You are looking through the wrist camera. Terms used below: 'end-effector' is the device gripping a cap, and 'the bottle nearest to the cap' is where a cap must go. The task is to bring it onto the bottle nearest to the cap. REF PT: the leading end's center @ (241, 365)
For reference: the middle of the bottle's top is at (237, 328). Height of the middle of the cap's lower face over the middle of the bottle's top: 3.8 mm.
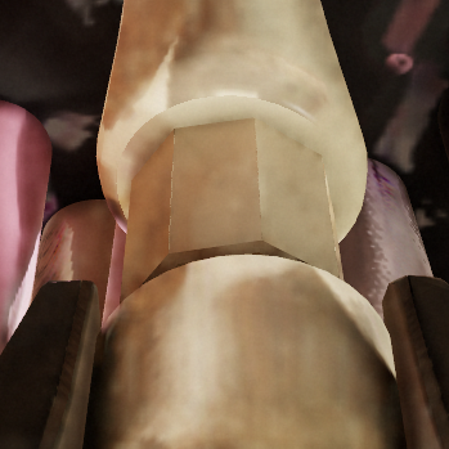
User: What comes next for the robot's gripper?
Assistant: Tilt the cap's back end 4 deg away from the viewer, pivoting on its leading end. Then slide it straight on.
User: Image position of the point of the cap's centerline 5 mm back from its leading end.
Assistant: (243, 414)
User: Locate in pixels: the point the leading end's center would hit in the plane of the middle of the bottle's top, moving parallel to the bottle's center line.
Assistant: (240, 329)
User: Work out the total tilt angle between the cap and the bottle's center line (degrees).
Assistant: 4
